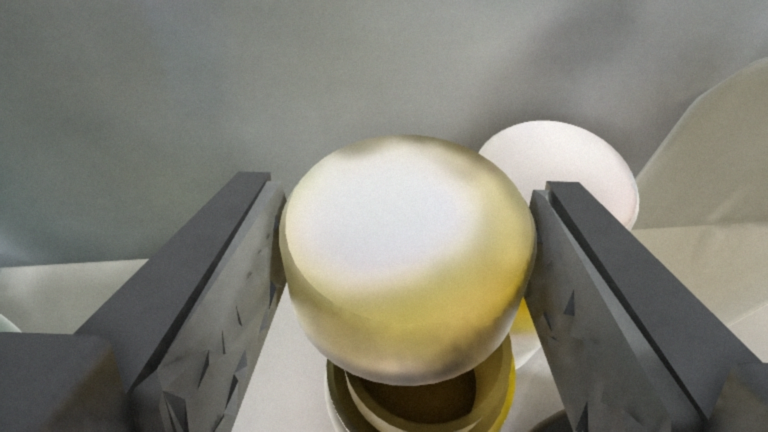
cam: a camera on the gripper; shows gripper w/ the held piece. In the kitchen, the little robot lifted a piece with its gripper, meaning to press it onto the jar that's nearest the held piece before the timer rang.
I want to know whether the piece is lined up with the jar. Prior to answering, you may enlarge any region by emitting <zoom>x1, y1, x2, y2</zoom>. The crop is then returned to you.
<zoom>170, 12, 590, 432</zoom>
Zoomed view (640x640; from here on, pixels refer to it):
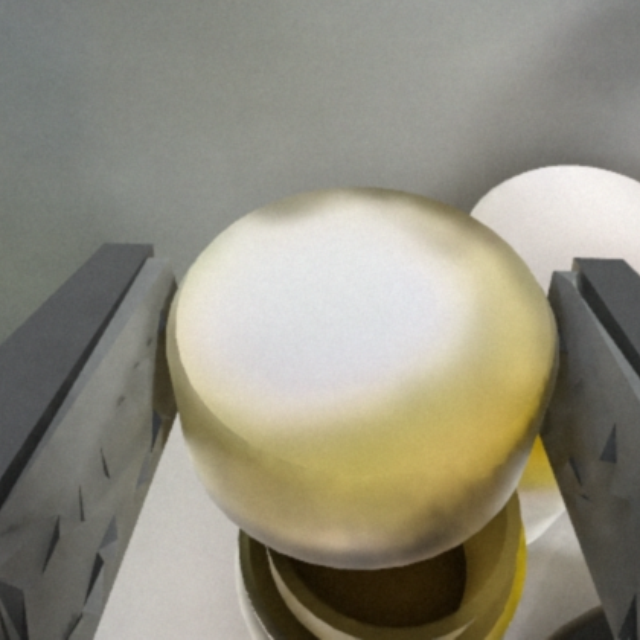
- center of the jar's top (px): (391, 504)
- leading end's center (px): (355, 408)
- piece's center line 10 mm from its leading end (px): (360, 342)
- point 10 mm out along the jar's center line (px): (400, 469)
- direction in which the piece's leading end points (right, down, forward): [-0.01, 0.64, 0.76]
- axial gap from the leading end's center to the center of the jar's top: 10.5 mm
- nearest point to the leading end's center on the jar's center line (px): (401, 467)
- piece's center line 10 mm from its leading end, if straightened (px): (361, 357)
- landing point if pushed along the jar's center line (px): (351, 449)
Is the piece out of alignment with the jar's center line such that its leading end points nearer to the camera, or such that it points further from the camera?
nearer
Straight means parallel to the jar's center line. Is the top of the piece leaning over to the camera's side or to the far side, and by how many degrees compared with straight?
To the far side, 8 degrees.
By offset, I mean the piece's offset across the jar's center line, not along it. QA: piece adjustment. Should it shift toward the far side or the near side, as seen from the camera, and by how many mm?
Near side, 4.8 mm
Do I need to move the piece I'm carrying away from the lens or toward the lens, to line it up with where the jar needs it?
I need to move it toward the lens.
